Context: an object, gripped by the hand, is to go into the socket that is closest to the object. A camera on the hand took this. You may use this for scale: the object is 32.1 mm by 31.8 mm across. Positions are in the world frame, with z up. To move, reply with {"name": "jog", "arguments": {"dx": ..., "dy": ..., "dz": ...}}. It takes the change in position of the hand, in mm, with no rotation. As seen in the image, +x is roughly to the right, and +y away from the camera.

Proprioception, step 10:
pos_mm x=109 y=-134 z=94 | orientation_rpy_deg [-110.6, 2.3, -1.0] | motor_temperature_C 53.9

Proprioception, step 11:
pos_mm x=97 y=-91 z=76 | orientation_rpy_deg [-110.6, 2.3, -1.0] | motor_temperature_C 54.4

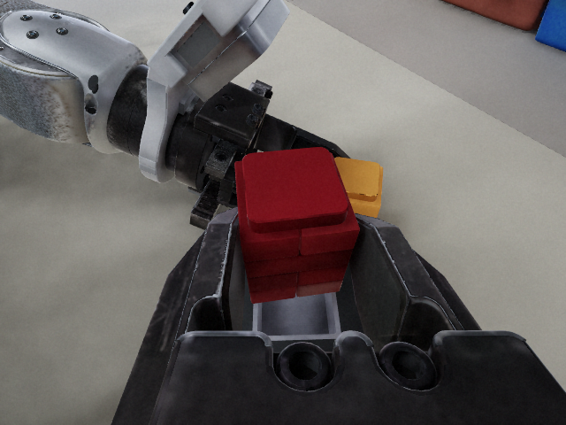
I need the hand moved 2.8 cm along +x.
{"name": "jog", "arguments": {"dx": 28, "dy": 0, "dz": 0}}
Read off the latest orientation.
[-110.6, 2.3, -1.0]
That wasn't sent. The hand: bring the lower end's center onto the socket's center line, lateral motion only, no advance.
{"name": "jog", "arguments": {"dx": 2, "dy": -3, "dz": 0}}
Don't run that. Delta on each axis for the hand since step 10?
x=-12 y=43 z=-18
